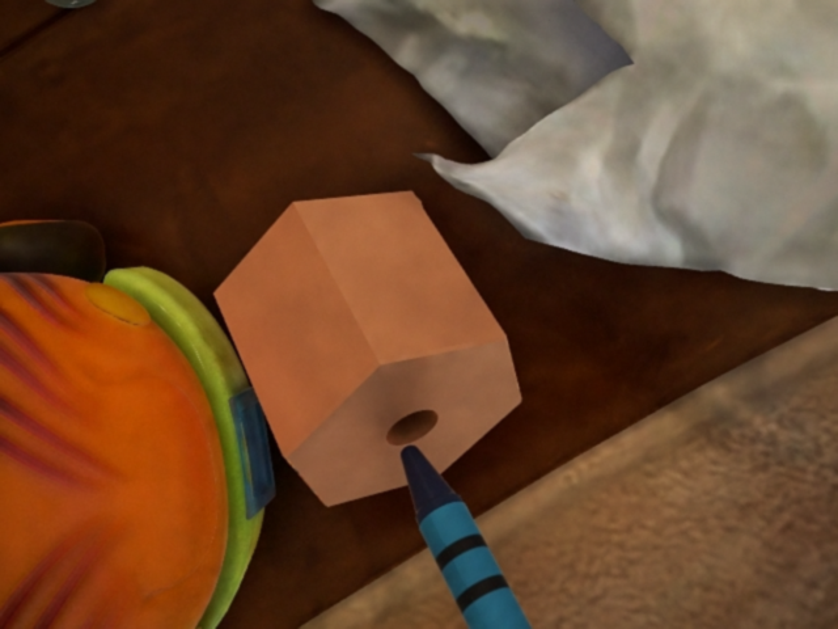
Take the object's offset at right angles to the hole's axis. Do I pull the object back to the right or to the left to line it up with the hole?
right

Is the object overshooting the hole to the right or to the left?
left

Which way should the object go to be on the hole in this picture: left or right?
right
